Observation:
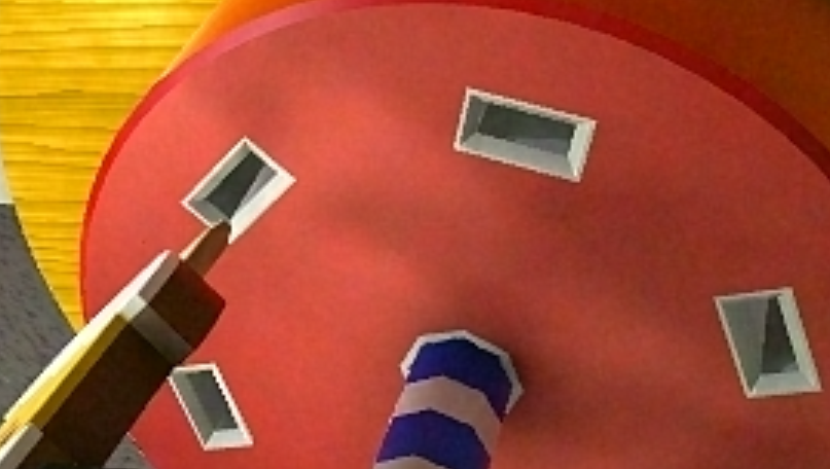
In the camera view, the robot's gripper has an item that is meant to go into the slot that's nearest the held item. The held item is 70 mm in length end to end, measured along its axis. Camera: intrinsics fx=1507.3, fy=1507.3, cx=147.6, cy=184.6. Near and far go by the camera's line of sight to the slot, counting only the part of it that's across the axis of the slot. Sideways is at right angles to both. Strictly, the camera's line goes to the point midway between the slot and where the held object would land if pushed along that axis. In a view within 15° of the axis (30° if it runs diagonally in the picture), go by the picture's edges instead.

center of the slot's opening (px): (237, 191)
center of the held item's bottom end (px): (210, 240)
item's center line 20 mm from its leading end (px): (137, 332)
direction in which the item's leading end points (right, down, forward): [0.42, -0.46, 0.78]
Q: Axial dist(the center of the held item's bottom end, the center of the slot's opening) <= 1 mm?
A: no
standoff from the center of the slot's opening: 10.8 mm
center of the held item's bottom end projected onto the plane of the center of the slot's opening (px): (240, 191)
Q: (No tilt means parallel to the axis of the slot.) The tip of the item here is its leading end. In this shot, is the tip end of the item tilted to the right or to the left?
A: It's tilted to the right.
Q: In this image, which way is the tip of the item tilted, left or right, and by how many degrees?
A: Right, 4 degrees
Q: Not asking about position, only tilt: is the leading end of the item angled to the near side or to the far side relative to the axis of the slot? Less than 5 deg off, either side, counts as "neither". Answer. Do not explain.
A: neither
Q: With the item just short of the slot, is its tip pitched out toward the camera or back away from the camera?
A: Back away from the camera
